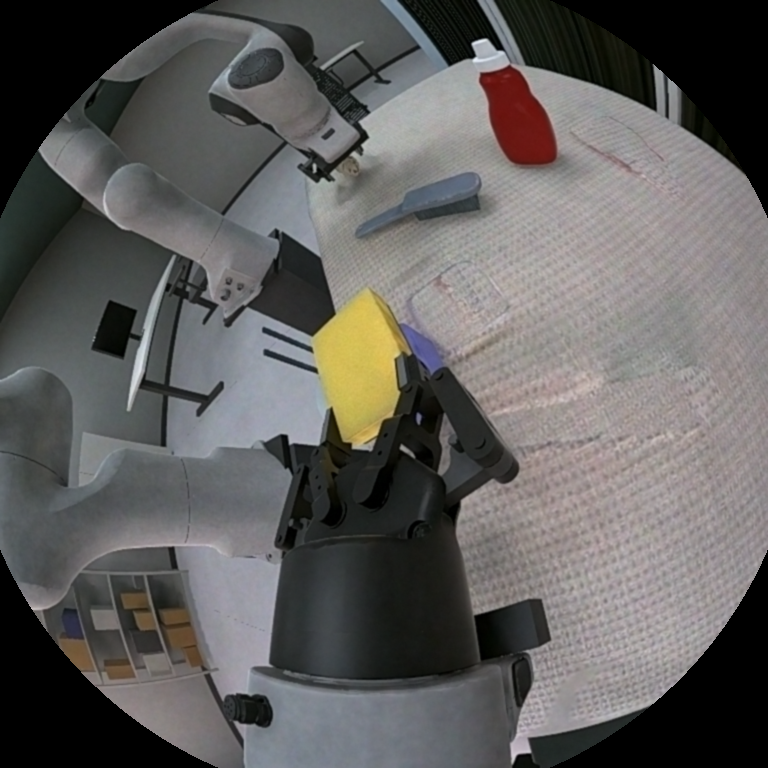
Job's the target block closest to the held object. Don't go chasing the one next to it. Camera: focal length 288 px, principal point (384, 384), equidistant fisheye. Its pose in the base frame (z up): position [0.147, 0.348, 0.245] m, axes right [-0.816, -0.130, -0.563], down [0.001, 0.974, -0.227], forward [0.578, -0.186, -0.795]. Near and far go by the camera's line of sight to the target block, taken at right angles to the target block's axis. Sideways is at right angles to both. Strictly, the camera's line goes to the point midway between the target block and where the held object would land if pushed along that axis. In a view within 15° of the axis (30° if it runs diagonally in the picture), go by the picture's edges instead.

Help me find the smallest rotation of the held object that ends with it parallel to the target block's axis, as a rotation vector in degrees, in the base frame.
[-1, -1, 0]
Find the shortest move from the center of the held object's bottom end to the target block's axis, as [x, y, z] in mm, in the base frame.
[5.8, -2.0, 0.0]
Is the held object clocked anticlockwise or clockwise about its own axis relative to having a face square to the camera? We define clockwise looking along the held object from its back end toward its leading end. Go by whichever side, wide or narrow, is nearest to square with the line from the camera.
clockwise
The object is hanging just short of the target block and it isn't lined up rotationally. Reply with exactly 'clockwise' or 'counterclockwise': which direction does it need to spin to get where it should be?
clockwise
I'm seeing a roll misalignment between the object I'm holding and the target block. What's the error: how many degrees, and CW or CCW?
3° CCW
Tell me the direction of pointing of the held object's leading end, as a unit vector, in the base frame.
[-0.02, 0.01, -1.00]
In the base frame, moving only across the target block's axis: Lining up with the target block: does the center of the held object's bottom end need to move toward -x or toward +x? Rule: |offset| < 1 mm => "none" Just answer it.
+x
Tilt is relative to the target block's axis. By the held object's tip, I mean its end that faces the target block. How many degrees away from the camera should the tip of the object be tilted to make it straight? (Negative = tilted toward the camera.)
2°
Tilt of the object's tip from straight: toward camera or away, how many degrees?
Toward, 2°
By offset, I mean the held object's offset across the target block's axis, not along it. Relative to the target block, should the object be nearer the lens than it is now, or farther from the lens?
Farther
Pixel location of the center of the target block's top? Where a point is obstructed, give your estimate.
(382, 373)
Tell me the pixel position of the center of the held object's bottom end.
(377, 370)
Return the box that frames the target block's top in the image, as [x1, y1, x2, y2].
[343, 320, 431, 427]
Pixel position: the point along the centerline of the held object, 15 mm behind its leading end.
(365, 365)
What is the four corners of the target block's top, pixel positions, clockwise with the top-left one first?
(343, 362), (400, 320), (431, 387), (363, 427)
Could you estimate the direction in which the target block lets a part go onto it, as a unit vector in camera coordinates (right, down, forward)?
[0.56, 0.23, 0.79]
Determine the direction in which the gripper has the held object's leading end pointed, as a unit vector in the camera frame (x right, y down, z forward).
[0.58, 0.24, 0.78]
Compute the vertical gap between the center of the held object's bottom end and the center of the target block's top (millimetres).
14.8
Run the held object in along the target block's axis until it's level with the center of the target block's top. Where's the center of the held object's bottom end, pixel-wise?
(387, 375)
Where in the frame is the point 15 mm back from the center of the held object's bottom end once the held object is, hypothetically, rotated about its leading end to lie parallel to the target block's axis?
(365, 365)
